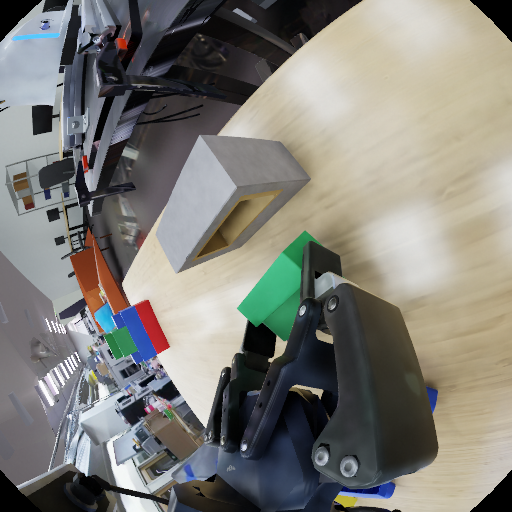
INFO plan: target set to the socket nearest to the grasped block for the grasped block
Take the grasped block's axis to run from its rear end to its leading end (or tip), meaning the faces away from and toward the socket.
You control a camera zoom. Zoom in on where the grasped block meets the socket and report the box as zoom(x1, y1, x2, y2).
zoom(200, 160, 380, 340)
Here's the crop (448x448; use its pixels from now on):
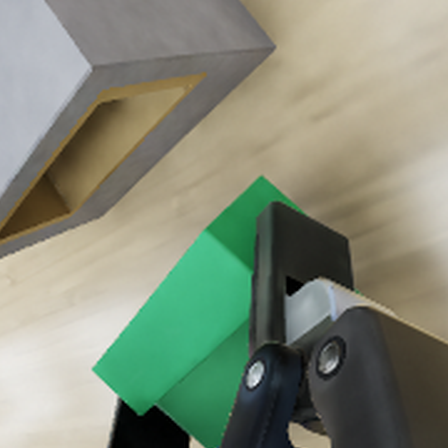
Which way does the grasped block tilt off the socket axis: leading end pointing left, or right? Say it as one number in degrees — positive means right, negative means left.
-15
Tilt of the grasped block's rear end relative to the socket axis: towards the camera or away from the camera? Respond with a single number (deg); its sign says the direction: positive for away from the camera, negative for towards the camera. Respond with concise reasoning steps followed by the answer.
If it were straight, the grasped block would be seen about 88° from end-on
It's seen about 87° from end-on
Its rear end leans 88 - 87 = 1° towards the camera, so its leading end points away from the camera
Answer: -1
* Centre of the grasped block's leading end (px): [170, 279]
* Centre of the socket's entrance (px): [82, 169]
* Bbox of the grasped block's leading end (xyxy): [89, 173, 262, 370]
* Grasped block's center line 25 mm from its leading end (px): [243, 346]
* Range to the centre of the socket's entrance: 15.2 cm
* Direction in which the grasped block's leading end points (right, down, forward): [-0.73, -0.66, 0.14]
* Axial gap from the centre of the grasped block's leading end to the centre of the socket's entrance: 37.0 mm
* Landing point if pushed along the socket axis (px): [92, 159]
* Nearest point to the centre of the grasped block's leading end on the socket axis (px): [158, 287]
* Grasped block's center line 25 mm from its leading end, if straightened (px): [223, 363]
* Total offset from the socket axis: 4.2 mm
